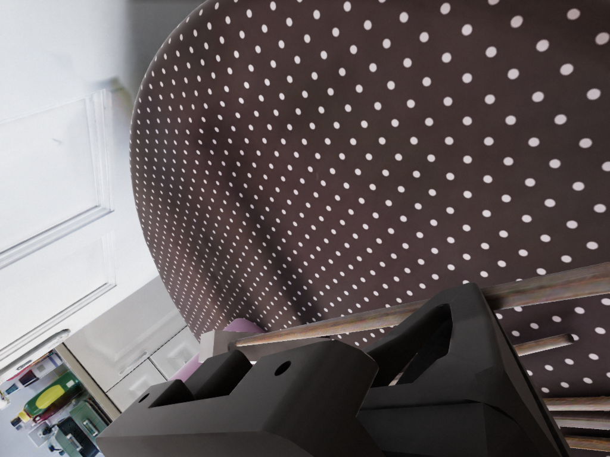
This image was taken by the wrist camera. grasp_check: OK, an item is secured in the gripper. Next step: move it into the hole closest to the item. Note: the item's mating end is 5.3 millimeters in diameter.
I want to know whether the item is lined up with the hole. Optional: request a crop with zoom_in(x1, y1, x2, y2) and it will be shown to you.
zoom_in(190, 290, 290, 390)
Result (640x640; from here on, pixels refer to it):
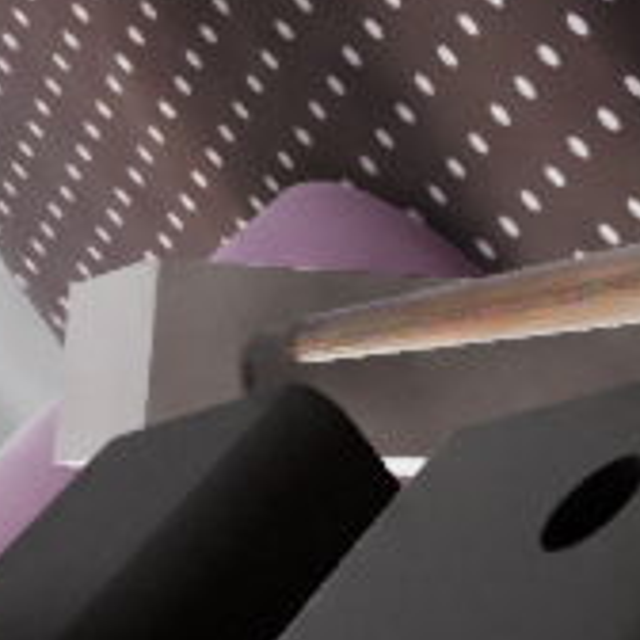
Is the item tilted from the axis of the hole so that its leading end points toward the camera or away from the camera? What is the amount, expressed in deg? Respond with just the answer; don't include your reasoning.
Toward, 3°
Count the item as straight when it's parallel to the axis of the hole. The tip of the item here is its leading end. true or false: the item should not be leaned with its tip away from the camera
false
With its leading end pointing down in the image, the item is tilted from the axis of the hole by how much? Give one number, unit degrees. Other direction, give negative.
-1
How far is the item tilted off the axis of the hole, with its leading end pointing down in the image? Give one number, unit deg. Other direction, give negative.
-1
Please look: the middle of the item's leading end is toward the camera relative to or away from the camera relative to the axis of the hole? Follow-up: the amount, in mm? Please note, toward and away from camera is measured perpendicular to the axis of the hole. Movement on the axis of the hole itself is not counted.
Away, 2.0 mm
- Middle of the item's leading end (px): [304, 339]
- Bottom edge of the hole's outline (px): [284, 411]
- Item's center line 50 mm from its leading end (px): [533, 299]
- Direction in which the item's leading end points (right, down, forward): [-0.58, 0.31, 0.76]
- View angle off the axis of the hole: 22°
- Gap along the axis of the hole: 3.9 mm
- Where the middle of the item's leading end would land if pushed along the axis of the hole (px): [291, 342]
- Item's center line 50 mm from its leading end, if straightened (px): [507, 294]
